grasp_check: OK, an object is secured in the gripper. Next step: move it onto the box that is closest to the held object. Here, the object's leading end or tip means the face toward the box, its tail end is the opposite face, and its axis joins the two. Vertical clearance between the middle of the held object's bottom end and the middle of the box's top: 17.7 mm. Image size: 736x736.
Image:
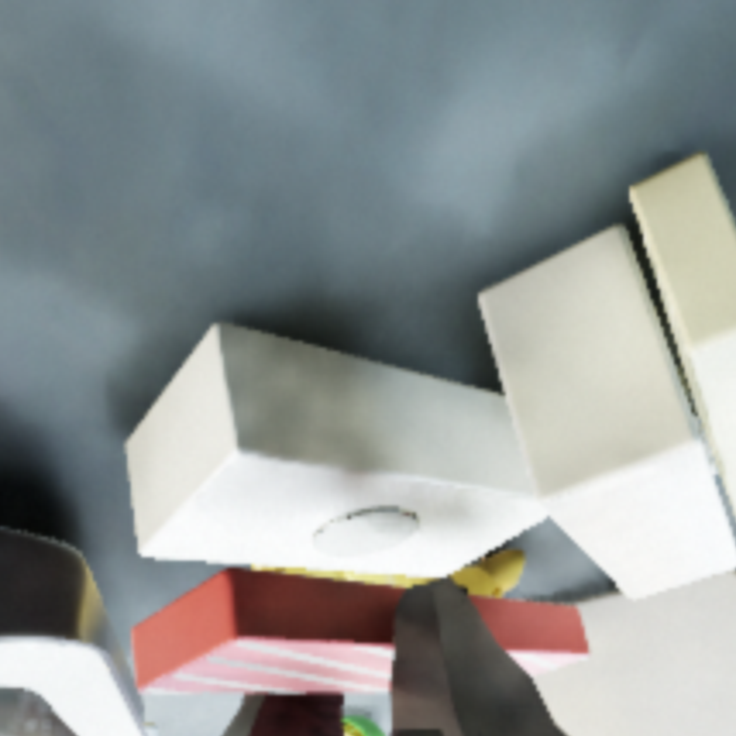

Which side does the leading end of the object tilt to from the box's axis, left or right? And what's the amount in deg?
1 degree right

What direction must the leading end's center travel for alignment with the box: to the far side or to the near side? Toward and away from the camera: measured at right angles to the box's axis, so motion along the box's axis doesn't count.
Far side

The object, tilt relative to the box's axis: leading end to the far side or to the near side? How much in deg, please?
1 degree to the near side
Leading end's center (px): (383, 615)
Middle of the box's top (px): (367, 535)
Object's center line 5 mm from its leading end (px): (389, 646)
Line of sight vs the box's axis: 68 degrees
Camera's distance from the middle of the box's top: 14.7 cm
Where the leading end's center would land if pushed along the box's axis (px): (361, 513)
